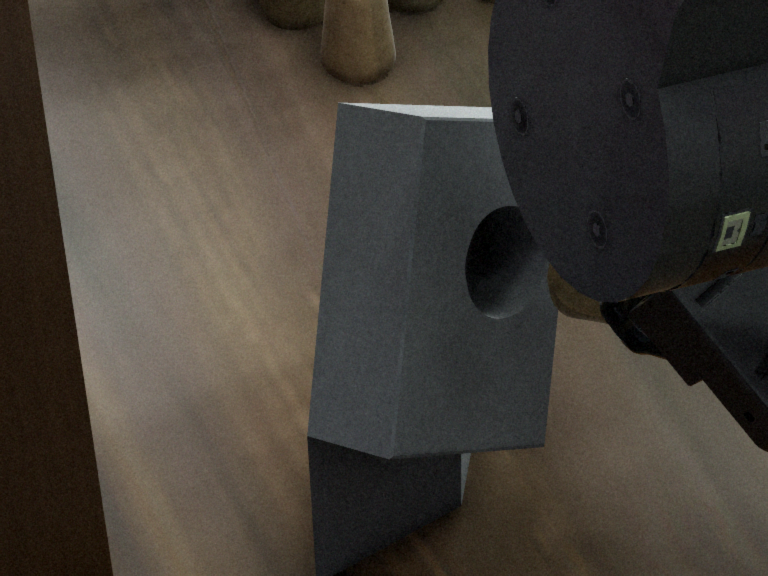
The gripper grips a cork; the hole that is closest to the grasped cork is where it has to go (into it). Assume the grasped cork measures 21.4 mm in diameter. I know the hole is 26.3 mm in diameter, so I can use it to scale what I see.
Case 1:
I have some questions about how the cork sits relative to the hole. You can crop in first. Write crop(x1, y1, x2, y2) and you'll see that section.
crop(370, 170, 640, 440)
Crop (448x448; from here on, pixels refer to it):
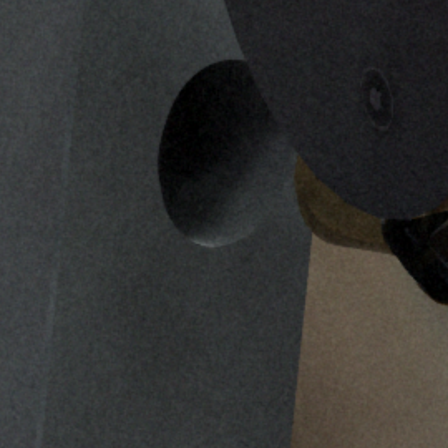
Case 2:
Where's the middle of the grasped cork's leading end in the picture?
[353, 168]
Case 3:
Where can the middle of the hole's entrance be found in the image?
[225, 152]
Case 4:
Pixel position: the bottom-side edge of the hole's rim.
[206, 246]
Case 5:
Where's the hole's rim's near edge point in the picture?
[160, 138]
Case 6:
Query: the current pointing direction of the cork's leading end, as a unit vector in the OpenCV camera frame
[-0.59, -0.19, 0.78]
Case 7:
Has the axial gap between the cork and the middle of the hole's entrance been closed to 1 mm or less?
No
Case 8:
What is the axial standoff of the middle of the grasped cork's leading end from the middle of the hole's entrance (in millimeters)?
19 mm
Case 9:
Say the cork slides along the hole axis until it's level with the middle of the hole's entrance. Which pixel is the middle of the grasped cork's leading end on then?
[250, 146]
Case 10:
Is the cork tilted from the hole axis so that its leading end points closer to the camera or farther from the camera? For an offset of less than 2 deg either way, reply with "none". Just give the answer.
Farther
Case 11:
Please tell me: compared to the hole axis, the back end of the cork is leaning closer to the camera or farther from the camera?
Closer
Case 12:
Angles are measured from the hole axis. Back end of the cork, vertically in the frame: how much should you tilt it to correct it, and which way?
3°, up
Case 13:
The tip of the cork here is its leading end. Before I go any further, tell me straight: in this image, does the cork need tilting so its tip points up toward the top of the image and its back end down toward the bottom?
No
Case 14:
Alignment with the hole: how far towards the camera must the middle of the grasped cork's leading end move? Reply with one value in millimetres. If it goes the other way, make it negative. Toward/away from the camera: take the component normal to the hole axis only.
5
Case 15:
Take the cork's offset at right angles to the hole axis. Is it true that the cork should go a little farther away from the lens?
No
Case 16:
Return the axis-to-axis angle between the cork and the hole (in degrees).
7 deg
